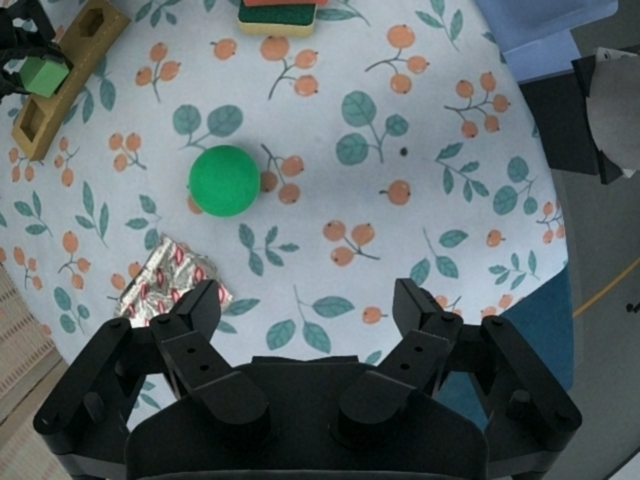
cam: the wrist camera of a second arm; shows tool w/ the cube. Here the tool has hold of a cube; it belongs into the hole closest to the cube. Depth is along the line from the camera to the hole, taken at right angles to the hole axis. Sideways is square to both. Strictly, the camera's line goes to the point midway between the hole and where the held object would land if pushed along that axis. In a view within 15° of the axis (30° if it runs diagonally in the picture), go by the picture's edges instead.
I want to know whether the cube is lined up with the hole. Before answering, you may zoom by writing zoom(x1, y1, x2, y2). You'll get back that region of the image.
zoom(0, 0, 110, 110)
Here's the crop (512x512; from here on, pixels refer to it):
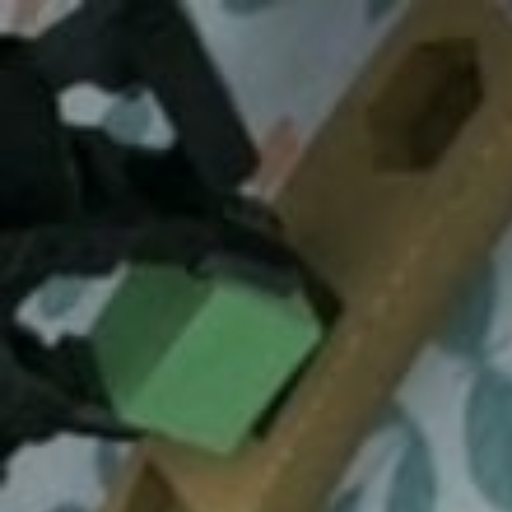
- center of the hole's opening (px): (267, 335)
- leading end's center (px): (252, 350)
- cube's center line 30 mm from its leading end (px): (170, 315)
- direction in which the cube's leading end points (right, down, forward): [-0.05, -0.14, 0.99]
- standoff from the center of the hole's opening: 4.7 mm
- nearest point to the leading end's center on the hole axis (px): (255, 333)
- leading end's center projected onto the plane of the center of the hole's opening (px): (264, 353)
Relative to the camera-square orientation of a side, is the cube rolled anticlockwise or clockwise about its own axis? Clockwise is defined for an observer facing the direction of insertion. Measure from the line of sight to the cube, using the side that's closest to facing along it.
clockwise
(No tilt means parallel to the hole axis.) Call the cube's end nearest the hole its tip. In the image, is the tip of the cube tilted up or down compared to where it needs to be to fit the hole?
down
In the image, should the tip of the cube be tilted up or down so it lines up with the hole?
up
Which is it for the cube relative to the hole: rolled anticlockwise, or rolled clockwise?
clockwise
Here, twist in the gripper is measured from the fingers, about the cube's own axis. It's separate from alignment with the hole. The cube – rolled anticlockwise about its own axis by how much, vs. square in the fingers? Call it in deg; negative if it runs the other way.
7
